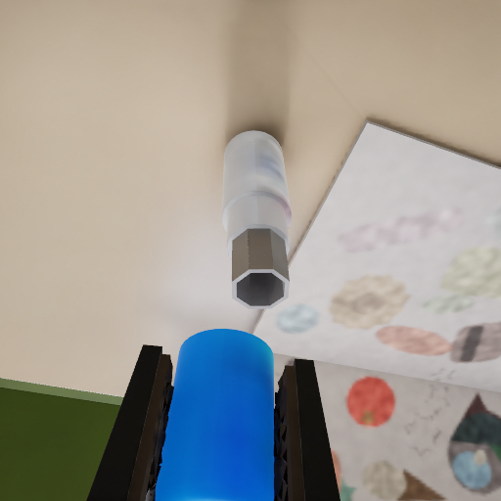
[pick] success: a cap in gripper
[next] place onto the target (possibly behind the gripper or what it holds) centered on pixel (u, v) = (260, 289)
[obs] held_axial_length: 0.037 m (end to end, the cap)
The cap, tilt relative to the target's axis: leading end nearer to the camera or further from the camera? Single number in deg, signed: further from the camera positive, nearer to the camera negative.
-2
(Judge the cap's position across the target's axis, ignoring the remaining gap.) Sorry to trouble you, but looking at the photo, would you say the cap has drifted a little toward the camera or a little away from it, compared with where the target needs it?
toward
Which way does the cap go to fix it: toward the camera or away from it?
Away from the camera, 6 mm.
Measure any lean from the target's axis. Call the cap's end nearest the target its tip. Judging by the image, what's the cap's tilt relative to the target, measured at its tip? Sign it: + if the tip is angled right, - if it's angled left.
3°
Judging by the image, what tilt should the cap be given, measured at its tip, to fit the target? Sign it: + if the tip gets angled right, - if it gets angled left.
-3°
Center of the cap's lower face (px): (226, 356)
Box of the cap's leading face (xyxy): [179, 328, 273, 381]
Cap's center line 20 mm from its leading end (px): (220, 433)
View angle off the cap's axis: 57°
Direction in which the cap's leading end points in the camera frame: [0.03, -0.69, 0.72]
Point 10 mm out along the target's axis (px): (261, 314)
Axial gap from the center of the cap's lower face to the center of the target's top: 29 mm
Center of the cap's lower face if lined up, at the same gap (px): (264, 369)
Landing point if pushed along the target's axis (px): (228, 276)
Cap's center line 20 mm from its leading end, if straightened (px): (225, 431)
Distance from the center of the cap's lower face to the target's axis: 12 mm
